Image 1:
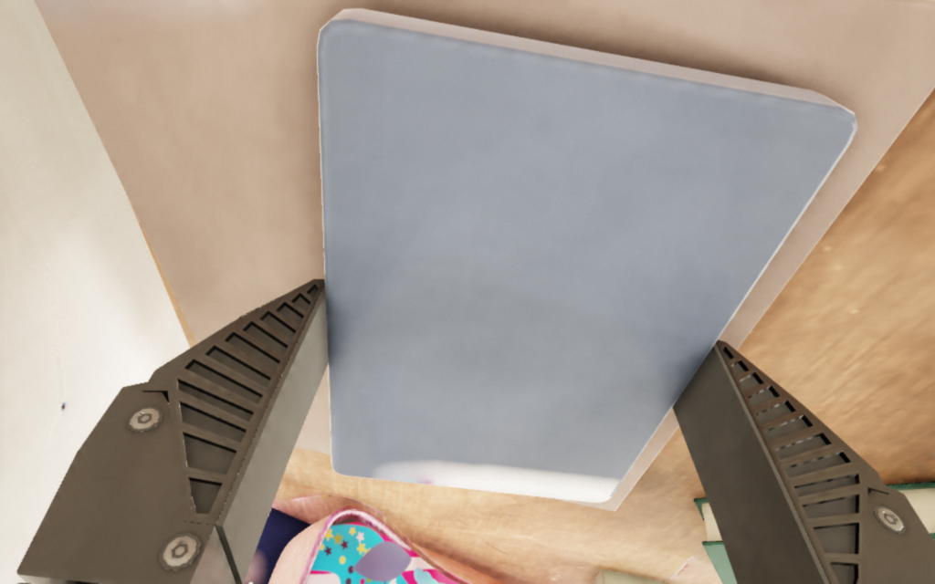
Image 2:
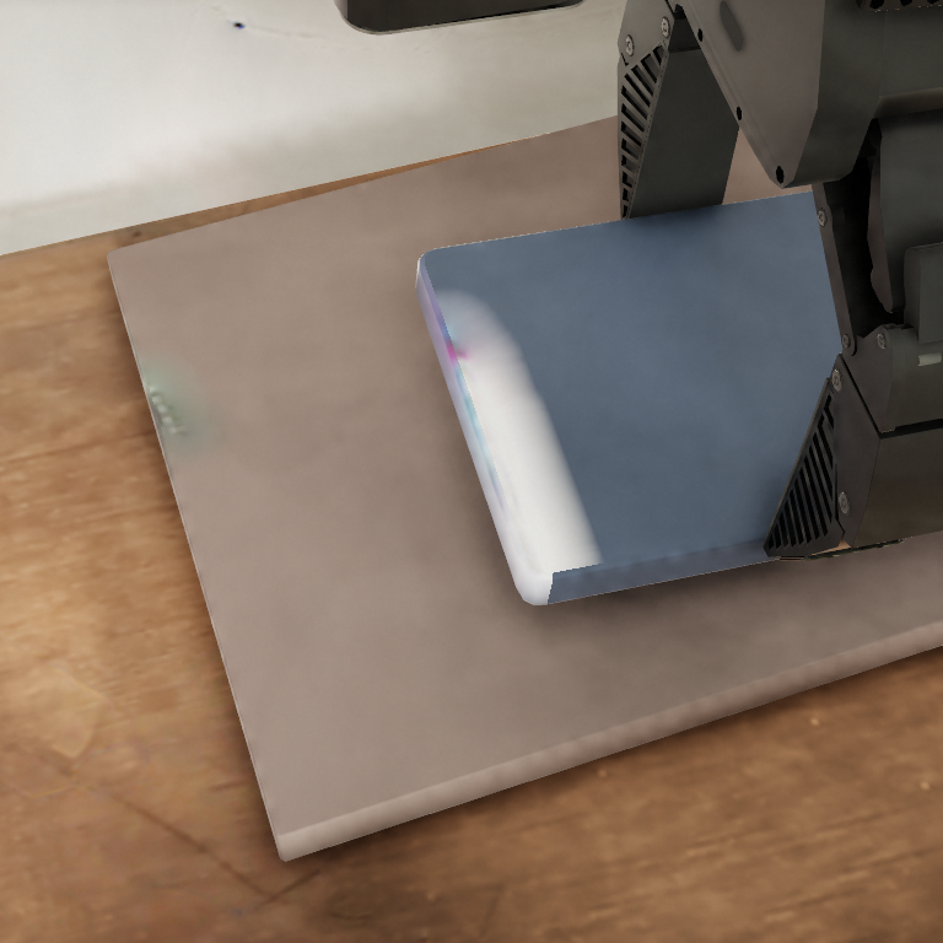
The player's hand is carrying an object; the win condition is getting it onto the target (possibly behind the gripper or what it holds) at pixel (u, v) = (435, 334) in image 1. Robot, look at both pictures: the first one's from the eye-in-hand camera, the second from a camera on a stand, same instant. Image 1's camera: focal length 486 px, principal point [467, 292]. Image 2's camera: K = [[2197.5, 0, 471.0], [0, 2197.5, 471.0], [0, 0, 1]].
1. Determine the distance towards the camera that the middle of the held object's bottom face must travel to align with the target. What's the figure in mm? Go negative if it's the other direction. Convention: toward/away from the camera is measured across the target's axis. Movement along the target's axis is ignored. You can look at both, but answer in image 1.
-31.1
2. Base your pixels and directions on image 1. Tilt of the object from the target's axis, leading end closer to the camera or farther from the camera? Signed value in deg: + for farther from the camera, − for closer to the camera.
5.9
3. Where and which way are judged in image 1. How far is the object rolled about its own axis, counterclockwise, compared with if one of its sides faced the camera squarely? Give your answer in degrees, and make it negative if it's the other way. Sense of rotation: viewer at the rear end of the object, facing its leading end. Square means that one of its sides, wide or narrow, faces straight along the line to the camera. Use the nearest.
-15.3
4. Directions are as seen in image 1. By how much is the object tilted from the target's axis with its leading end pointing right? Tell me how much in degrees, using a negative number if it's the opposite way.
-6.2
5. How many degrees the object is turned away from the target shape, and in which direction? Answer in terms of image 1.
3.5° clockwise
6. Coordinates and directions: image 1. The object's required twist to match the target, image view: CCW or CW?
CCW
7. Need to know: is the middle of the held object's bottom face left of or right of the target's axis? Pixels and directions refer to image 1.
Right
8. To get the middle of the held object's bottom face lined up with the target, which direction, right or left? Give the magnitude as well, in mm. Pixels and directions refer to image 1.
Left, 24.3 mm
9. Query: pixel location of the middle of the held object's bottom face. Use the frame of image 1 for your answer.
[513, 320]
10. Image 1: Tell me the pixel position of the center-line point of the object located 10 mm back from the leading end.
[515, 344]
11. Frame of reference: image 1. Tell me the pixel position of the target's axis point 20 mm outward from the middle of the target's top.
[424, 378]
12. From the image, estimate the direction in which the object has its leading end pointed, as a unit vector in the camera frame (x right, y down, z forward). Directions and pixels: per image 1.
[0.03, -0.63, 0.78]
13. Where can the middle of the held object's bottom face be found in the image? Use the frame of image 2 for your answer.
[739, 389]
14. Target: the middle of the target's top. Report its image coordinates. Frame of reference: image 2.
[595, 392]
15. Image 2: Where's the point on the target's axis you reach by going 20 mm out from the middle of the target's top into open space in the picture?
[595, 341]
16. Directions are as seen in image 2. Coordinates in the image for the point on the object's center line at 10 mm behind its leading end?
[747, 366]
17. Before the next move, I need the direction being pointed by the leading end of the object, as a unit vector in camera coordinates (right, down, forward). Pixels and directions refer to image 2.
[-0.10, 0.57, 0.82]
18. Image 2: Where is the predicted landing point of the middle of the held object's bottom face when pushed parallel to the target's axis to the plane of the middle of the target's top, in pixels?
[736, 428]
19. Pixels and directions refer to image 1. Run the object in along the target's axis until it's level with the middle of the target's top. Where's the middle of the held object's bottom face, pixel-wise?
[517, 286]
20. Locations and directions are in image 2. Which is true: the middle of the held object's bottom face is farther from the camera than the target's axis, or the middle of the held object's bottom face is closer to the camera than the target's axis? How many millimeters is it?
Closer, 10.1 mm
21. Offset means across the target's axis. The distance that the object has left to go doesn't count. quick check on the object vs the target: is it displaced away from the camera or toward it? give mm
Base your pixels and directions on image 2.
toward the camera, 10.1 mm
